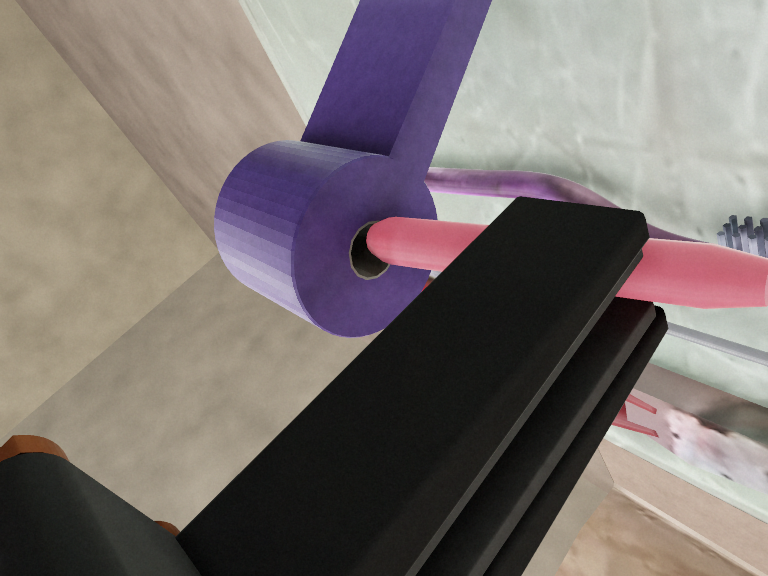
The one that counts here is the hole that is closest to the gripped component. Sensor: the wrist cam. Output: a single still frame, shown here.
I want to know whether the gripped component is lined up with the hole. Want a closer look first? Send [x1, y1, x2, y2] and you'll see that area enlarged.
[310, 180, 440, 310]
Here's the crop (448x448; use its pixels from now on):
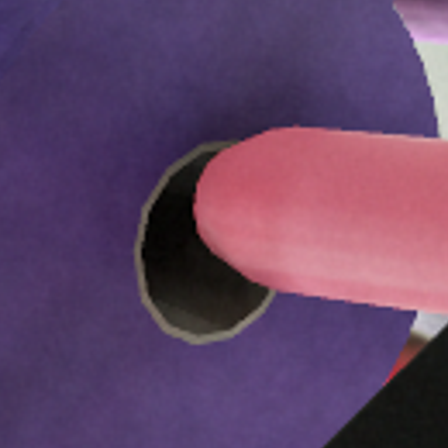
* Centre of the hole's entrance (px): (217, 242)

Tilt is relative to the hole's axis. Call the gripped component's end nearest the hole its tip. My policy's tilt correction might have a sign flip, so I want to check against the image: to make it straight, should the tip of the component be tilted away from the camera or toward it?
The tip should be tilted away from the camera.

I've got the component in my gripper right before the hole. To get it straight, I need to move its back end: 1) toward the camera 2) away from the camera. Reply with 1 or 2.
1
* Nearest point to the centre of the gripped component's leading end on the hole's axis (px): (231, 248)
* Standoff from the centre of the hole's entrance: 1 mm
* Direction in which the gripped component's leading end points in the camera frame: [-0.71, -0.15, 0.68]
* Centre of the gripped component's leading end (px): (233, 202)
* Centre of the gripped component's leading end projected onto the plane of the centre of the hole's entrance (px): (219, 197)
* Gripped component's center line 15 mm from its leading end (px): (418, 226)

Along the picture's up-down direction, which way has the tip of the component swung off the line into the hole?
Downward

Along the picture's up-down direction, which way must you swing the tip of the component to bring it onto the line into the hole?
Upward

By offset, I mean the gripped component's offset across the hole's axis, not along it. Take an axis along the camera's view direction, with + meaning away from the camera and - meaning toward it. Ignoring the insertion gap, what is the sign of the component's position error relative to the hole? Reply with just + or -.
-

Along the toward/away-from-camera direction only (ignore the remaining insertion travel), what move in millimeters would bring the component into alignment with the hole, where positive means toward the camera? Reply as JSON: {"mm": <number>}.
{"mm": -1}
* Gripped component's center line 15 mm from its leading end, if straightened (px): (399, 257)
